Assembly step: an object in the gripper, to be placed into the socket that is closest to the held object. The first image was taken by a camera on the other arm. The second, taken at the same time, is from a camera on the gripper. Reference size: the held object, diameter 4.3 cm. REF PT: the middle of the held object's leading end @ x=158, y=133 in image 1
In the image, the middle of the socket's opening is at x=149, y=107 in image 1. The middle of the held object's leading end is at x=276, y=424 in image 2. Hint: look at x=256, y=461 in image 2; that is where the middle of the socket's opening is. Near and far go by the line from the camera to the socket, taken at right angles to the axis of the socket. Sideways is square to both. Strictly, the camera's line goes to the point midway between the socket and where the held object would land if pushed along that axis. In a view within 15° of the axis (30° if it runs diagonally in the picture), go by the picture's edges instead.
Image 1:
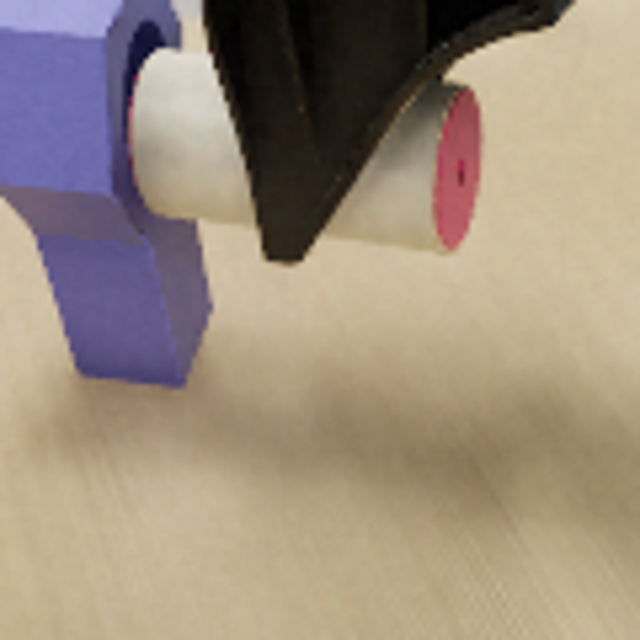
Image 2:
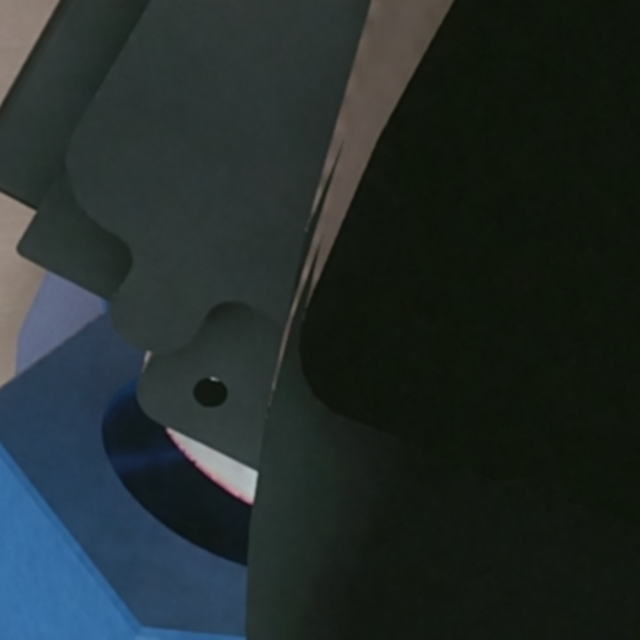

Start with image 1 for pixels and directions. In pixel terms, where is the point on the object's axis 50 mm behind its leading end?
x=305, y=152
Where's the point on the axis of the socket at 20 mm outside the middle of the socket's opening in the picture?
x=210, y=113
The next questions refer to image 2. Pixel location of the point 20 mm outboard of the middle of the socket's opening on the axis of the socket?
x=317, y=343
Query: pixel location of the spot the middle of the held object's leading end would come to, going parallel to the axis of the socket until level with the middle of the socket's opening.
x=268, y=438
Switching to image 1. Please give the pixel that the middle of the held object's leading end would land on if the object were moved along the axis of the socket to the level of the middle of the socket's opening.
x=150, y=133
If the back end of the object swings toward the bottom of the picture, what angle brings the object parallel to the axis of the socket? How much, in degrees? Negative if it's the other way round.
-1
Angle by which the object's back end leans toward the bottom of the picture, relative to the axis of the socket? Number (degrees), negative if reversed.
+1
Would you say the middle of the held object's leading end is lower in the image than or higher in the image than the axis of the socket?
lower
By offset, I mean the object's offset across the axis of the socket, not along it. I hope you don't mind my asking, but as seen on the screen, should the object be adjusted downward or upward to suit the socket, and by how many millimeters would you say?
Upward, 7 mm
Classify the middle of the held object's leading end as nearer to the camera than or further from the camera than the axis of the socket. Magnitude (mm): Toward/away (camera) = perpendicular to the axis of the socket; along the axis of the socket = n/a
further, 1 mm
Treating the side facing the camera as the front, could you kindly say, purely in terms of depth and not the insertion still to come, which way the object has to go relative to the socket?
Toward the front
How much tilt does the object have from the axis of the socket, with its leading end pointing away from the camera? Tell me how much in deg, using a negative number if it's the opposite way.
+6
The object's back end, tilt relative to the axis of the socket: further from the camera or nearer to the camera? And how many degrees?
nearer, 6 deg
